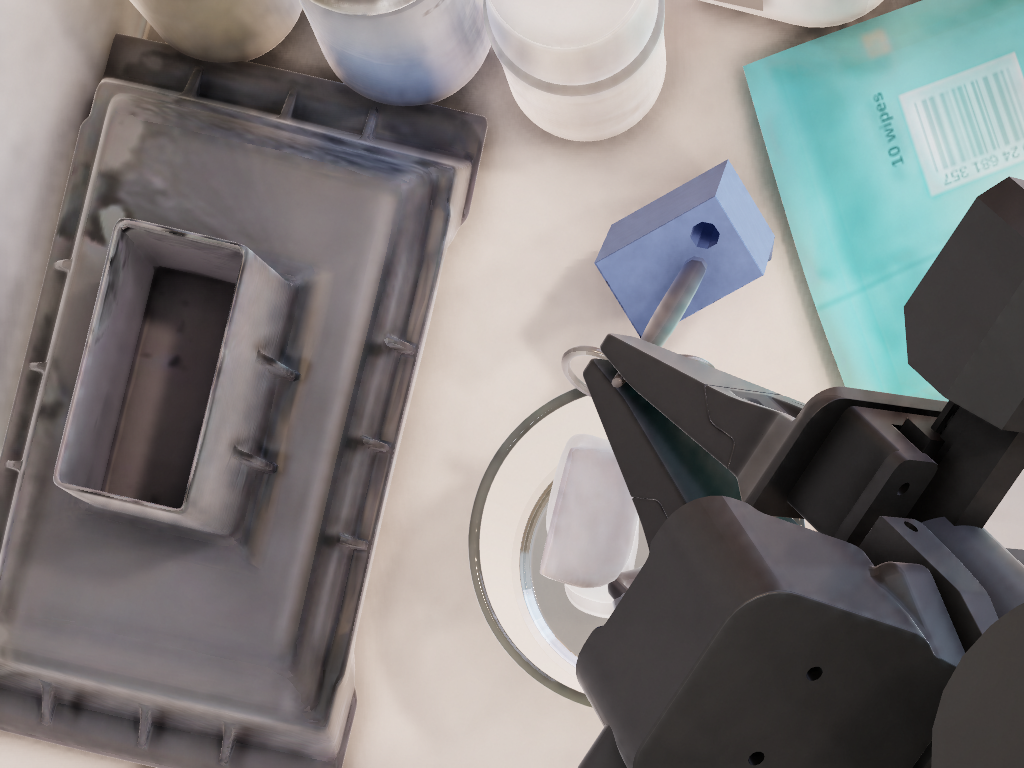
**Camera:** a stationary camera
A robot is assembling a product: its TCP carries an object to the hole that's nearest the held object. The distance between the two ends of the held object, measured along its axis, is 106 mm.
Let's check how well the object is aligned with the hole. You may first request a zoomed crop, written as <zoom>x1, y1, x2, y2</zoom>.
<zoom>640, 200, 760, 320</zoom>
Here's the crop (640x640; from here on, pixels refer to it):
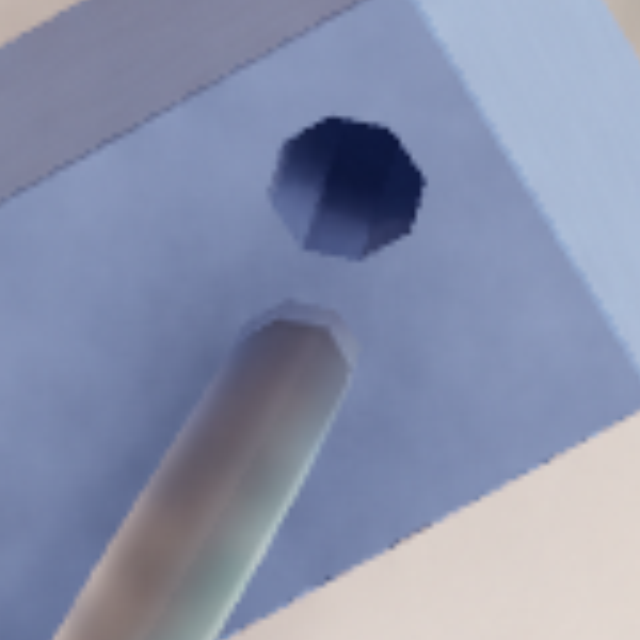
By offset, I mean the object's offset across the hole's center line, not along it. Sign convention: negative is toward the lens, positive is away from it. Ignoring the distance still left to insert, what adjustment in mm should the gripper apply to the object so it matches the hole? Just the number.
-6.9
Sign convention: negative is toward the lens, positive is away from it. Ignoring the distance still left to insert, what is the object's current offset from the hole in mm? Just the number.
6.9
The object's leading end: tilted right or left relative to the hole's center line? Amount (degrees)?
Right, 4°
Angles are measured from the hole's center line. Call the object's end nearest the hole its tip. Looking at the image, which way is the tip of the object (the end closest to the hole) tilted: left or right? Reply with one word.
right
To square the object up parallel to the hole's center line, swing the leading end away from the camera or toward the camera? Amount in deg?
Toward, 1°
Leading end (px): [297, 356]
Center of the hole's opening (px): [347, 188]
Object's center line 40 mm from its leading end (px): [156, 571]
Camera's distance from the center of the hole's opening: 85.3 cm
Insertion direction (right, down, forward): [0.14, -0.30, 0.94]
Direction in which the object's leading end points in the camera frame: [0.20, -0.26, 0.94]
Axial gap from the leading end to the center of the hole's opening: 4.2 mm
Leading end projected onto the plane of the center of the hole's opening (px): [306, 331]
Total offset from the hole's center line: 6.9 mm
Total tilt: 4°
